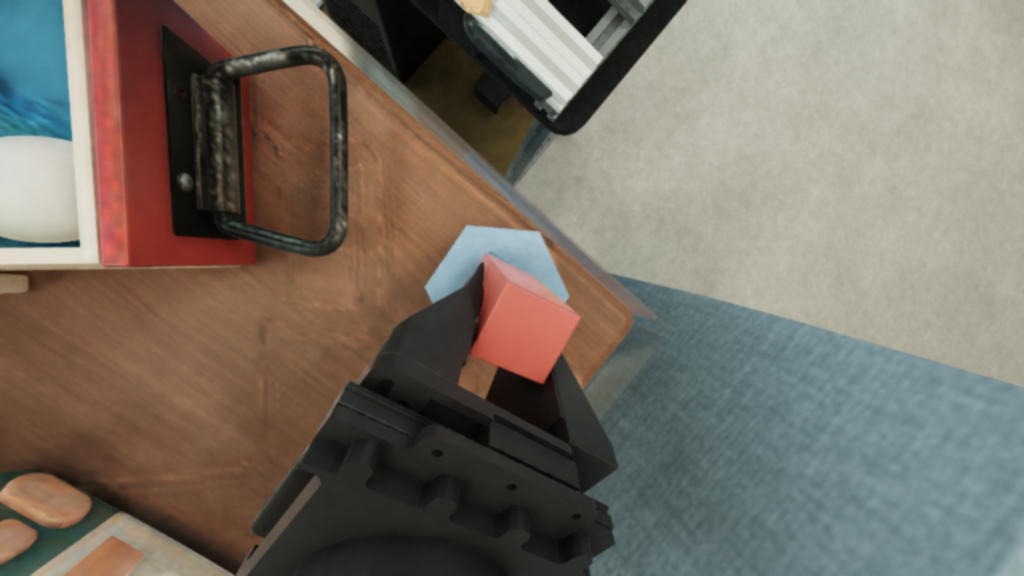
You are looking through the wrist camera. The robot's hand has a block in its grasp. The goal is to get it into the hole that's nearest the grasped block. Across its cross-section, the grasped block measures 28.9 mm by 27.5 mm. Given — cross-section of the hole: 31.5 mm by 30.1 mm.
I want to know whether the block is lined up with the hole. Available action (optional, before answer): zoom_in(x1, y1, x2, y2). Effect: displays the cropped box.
zoom_in(410, 230, 560, 380)
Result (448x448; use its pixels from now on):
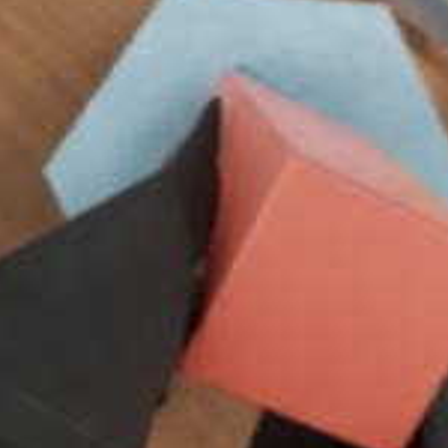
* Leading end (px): [263, 178]
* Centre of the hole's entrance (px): [267, 185]
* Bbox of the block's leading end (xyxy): [145, 64, 377, 285]
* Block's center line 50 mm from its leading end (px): [328, 284]
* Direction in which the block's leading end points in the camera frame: [-0.19, -0.25, 0.95]
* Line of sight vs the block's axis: 17°
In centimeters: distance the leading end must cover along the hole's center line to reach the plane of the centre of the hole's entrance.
Can't tell exactly from nearly end-on: probably 0.00 to 1.00 cm. A look from the side would help.
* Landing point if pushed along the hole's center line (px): [258, 176]
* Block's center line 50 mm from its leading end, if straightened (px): [310, 206]
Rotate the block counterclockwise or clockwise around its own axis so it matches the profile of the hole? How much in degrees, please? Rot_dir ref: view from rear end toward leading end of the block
Clockwise, 8°
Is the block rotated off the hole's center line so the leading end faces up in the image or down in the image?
Up
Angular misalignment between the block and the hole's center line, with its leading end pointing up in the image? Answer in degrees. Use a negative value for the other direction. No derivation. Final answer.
11
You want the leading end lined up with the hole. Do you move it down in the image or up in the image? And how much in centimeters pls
Down, 0.16 cm
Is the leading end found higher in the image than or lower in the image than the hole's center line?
Higher
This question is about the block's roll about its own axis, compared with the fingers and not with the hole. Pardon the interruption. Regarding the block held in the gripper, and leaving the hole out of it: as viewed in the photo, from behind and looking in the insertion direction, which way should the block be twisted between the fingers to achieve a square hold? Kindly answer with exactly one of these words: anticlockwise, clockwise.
clockwise
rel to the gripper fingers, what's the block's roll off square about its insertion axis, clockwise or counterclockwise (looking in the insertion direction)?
counterclockwise
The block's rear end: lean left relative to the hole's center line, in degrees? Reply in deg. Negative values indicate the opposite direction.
-3
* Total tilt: 11°
